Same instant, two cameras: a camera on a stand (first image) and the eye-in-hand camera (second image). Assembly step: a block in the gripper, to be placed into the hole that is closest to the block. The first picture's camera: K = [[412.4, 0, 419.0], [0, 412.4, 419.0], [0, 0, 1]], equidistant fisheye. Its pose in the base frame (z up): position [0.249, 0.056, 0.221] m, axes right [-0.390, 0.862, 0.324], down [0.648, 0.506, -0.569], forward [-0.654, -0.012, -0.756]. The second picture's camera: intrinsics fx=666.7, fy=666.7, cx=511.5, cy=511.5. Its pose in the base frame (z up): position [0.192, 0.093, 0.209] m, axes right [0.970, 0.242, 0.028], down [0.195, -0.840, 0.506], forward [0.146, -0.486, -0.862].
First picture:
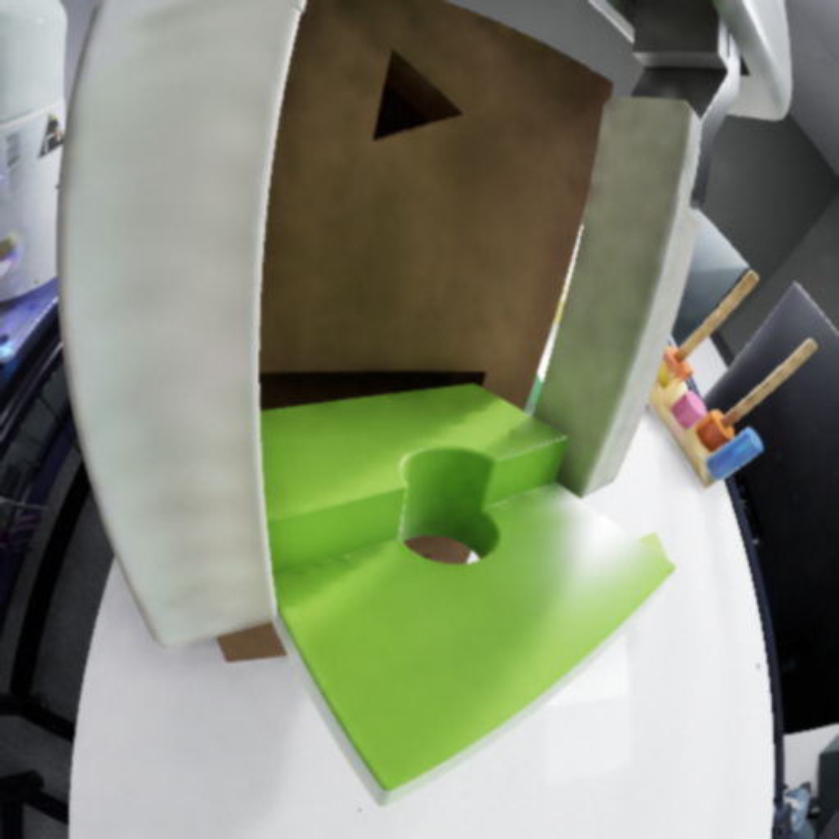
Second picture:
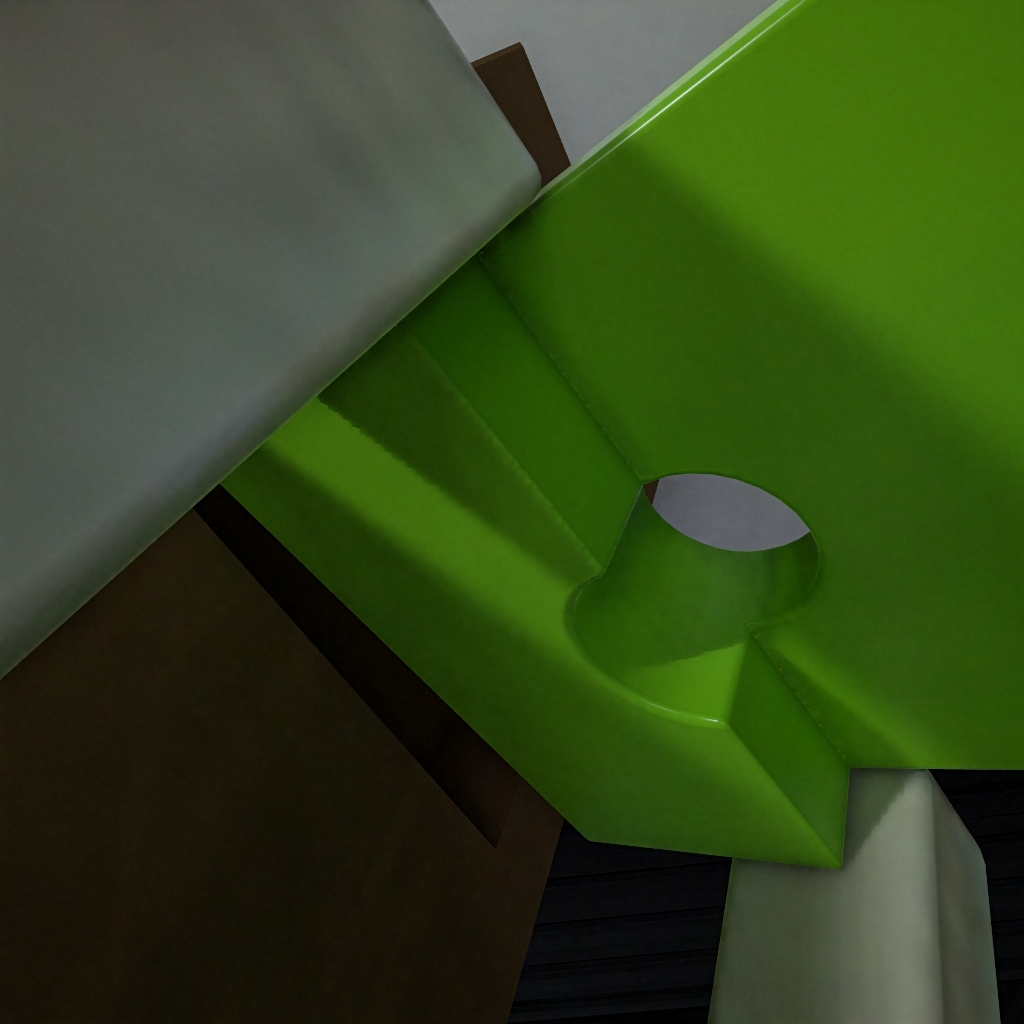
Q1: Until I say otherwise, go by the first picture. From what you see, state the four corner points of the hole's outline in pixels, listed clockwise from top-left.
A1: (216, 374), (486, 371), (465, 445), (223, 462)

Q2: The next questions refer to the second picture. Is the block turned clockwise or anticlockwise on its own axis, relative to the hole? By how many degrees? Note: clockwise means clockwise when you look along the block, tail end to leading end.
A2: 0°

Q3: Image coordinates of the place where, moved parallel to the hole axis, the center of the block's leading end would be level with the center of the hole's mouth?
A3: (416, 617)

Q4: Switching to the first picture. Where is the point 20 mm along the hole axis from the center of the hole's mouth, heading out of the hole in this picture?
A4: (385, 471)

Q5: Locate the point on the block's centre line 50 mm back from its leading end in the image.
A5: (534, 607)

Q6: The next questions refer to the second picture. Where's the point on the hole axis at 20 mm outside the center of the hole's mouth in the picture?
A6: (556, 602)

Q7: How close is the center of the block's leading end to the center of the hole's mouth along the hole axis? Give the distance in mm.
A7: 7.5 mm

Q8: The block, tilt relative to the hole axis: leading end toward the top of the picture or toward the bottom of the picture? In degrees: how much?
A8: Down, 4°

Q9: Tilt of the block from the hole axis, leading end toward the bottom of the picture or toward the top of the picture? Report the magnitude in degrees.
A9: Down, 4°

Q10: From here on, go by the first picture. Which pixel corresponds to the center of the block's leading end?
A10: (360, 439)

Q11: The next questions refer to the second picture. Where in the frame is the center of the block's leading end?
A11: (467, 612)

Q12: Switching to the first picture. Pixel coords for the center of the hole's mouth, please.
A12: (358, 415)

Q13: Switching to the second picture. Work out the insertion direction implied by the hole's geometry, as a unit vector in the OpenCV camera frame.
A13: [-0.83, 0.16, 0.53]

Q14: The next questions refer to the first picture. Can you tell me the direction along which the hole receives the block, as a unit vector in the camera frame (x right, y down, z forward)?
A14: [-0.37, -0.53, 0.76]

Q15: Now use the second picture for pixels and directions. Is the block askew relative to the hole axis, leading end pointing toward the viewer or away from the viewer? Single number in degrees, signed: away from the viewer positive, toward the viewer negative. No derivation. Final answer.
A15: 12

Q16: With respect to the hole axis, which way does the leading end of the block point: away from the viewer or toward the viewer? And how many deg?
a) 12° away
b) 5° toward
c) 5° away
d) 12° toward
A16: a

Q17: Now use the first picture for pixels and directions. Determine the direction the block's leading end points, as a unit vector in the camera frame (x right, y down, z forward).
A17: [-0.56, -0.42, 0.71]

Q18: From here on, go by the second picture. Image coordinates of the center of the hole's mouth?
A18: (405, 618)

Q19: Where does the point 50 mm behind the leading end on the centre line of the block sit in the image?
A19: (999, 492)

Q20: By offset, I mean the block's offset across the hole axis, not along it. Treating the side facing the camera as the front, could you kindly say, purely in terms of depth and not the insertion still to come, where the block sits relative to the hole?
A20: Behind it

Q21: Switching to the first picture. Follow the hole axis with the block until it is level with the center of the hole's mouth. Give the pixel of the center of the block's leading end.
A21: (351, 420)
